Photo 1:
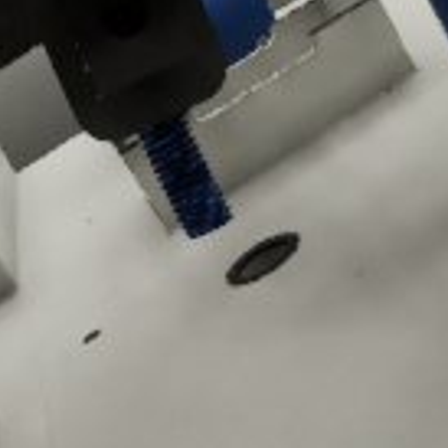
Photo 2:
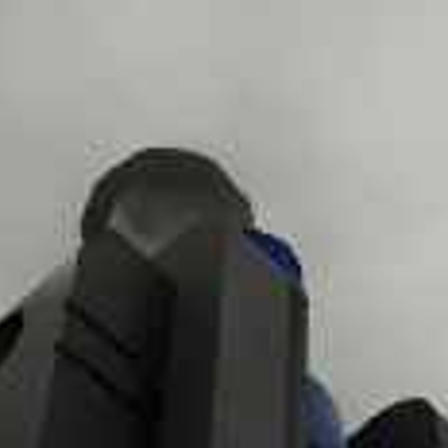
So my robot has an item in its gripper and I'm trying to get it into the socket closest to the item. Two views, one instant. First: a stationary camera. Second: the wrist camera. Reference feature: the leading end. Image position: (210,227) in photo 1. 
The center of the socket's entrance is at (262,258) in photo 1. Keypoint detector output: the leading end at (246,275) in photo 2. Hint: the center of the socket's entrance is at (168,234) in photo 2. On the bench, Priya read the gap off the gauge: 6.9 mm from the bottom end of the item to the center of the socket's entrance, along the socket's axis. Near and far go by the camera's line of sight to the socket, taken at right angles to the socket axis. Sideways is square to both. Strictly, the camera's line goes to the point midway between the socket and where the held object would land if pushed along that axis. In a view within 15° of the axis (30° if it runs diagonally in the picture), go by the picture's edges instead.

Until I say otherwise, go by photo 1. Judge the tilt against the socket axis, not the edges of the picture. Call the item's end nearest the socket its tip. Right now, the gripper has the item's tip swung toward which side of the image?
Left
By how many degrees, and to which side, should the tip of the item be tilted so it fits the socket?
5.6° to the right
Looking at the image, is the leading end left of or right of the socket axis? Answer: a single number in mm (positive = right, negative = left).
-4.0
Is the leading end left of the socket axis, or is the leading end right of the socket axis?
left
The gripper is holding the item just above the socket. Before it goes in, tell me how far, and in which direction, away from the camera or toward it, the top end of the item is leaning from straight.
6.4 degrees, away from the camera
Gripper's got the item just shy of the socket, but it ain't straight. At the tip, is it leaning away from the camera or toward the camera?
Toward
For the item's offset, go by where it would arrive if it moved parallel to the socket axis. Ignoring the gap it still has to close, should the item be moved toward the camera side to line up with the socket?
Yes
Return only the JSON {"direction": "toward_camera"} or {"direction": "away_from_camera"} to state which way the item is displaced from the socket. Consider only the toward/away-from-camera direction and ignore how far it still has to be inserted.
{"direction": "away_from_camera"}
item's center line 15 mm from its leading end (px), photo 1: (164,135)
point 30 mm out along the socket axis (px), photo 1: (153,82)
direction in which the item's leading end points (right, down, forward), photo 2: [0.02, -0.37, 0.93]
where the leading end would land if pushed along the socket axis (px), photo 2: (247,241)
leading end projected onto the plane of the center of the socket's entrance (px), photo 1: (234,264)
